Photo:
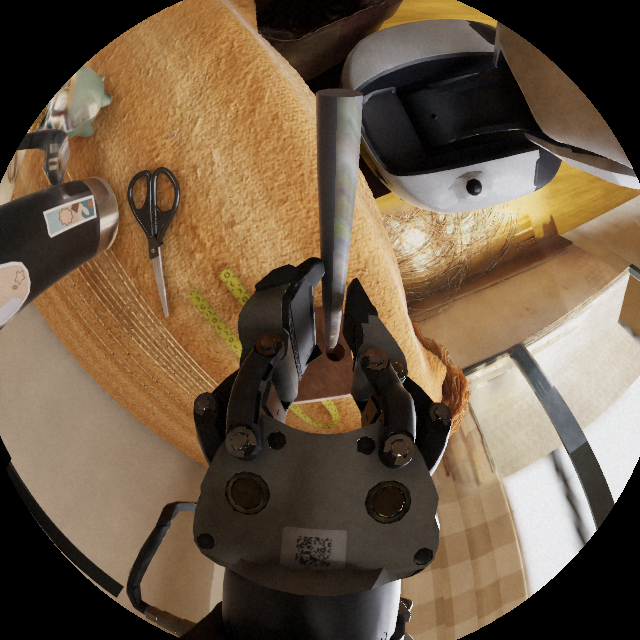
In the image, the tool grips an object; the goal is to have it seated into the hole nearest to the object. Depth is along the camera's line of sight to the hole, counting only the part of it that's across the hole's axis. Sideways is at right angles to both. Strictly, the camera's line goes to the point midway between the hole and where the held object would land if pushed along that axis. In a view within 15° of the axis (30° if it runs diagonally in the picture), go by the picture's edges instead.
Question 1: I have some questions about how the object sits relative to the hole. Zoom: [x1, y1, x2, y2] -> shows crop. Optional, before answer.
[280, 300, 380, 400]
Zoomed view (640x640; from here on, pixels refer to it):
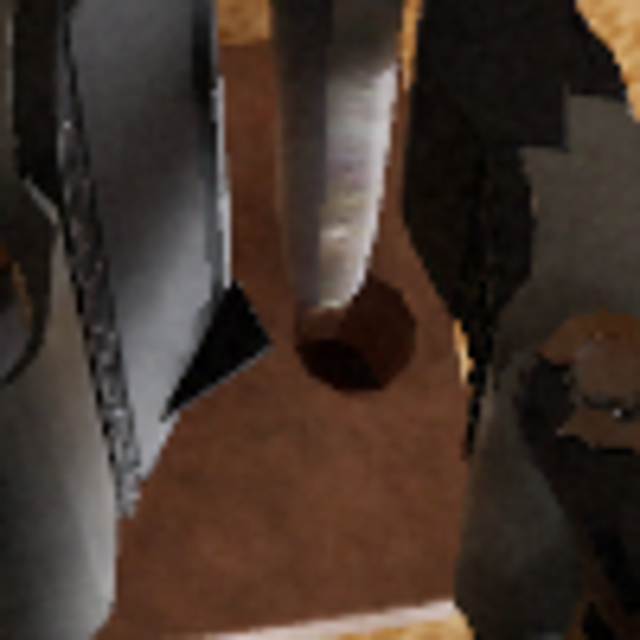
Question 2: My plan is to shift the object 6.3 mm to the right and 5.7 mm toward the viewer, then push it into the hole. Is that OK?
Not yet. Tilt the object's tail end 5° to the right, pivoting on its leading end. Then make that move, and slide it straight in.
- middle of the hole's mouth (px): (354, 331)
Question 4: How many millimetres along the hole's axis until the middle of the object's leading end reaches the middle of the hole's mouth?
Unclear at this size: roughly 0 to 12 mm. A closer look would help.
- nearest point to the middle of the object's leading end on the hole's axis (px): (355, 329)
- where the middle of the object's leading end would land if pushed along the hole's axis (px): (324, 274)
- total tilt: 5°
